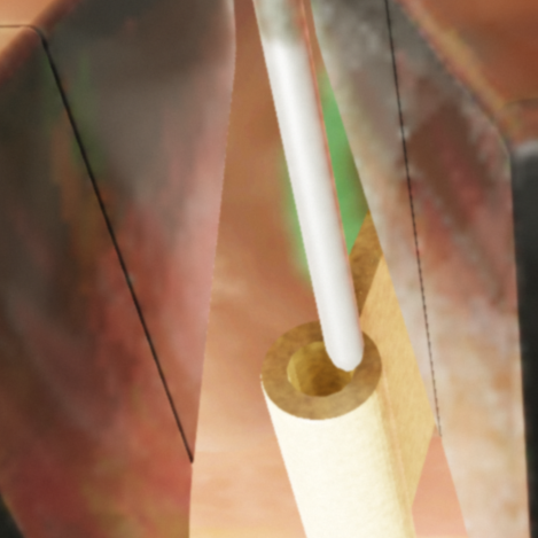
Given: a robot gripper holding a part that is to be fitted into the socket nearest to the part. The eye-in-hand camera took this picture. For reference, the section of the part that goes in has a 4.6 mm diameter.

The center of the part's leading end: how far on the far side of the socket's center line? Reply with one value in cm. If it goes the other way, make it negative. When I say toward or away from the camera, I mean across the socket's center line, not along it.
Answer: -0.22
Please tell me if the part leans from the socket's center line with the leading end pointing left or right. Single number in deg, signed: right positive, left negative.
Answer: -1
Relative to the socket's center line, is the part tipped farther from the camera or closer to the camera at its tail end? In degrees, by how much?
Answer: Farther, 1°
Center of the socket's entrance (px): (320, 368)
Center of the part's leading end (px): (348, 365)
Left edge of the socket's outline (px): (287, 375)
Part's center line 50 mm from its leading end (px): (285, 41)
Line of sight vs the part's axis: 38°
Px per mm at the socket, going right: 8.2
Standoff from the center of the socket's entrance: 0.23 cm
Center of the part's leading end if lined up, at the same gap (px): (318, 357)
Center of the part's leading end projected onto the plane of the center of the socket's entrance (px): (351, 377)
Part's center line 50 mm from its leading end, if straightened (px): (279, 48)
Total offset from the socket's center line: 0.40 cm
